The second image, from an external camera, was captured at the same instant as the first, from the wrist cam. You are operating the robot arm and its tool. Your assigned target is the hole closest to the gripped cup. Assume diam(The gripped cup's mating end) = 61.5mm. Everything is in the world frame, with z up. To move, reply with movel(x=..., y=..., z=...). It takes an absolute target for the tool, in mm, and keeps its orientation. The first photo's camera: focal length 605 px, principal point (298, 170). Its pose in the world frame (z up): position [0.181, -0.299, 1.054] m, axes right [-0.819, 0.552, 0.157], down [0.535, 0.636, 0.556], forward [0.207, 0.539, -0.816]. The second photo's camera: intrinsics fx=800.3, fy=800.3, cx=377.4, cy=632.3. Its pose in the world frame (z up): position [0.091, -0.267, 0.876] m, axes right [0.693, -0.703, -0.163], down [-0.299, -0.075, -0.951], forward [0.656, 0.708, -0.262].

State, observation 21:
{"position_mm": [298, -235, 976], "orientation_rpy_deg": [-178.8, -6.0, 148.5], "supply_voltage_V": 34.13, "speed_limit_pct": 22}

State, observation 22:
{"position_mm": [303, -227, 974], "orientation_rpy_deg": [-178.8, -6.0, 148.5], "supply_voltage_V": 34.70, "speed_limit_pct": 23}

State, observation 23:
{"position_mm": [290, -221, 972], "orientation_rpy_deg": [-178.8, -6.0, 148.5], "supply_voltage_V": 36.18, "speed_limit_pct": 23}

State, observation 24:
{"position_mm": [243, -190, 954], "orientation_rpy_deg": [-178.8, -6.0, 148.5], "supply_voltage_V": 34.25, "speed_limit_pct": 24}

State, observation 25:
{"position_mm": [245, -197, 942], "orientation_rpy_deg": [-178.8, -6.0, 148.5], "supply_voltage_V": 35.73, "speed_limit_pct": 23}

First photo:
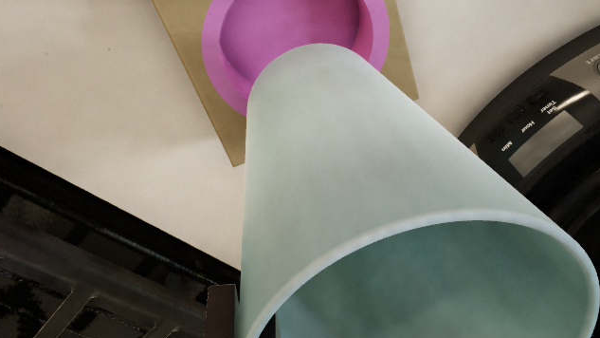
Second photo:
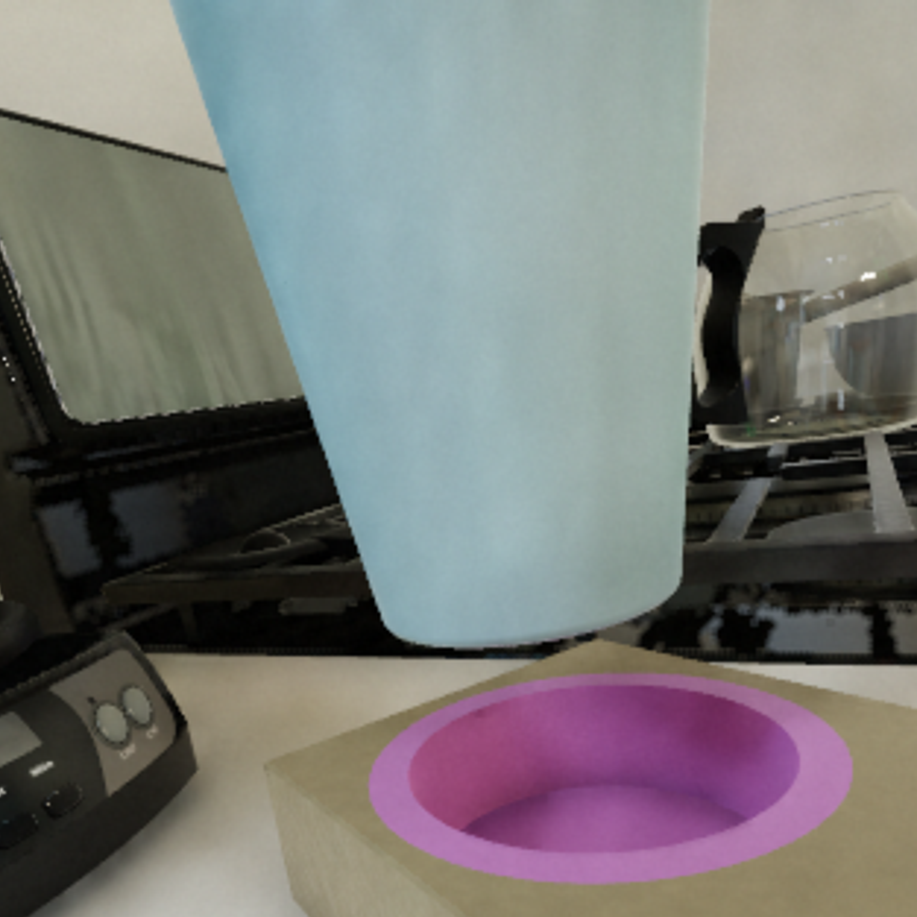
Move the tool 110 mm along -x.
movel(x=135, y=-197, z=942)
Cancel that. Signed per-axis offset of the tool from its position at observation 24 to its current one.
[2, -7, -12]
